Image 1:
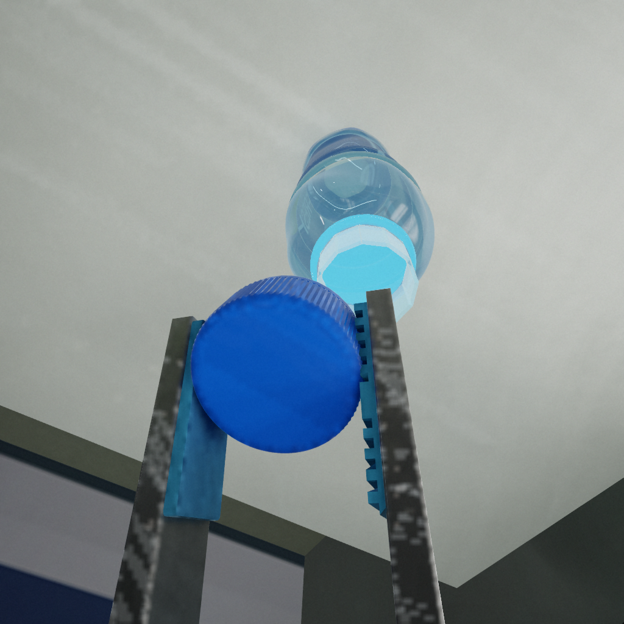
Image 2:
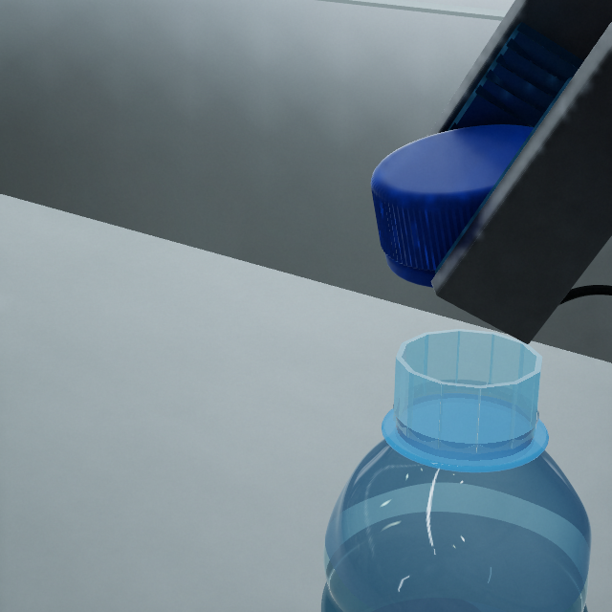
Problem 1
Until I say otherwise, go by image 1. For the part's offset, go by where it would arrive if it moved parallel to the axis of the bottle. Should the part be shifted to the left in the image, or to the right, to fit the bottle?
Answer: It should be shifted to the right.
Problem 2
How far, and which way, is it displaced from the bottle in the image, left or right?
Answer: 23.7 mm left
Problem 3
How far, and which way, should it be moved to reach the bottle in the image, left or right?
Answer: 23.7 mm right
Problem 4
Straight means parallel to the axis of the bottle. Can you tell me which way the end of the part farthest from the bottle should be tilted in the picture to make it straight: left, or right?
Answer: Right
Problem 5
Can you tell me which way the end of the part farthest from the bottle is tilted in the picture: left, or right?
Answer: Left
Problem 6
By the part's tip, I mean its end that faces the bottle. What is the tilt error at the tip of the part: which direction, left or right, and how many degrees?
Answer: Right, 6.4°
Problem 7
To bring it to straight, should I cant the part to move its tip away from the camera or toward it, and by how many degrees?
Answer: Tip toward the camera, 11.5°
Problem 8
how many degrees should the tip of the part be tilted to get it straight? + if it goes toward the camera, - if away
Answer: +11.5°
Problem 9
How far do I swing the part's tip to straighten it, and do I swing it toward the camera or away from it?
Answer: 11.5°, toward the camera
